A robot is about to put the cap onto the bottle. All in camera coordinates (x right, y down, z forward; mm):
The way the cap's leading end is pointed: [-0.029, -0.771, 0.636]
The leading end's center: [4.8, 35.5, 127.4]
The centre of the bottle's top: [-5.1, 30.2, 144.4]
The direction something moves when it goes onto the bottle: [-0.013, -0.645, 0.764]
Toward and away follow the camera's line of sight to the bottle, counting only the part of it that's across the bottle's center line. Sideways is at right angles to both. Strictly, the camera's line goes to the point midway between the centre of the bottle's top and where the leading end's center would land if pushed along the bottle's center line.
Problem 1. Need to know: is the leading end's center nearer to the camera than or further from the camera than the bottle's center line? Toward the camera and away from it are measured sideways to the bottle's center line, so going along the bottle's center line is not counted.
nearer
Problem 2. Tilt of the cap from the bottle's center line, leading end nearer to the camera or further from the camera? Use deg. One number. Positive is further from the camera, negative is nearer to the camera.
-10
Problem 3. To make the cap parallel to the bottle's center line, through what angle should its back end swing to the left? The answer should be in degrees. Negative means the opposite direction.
1
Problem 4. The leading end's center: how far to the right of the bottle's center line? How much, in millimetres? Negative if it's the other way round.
10
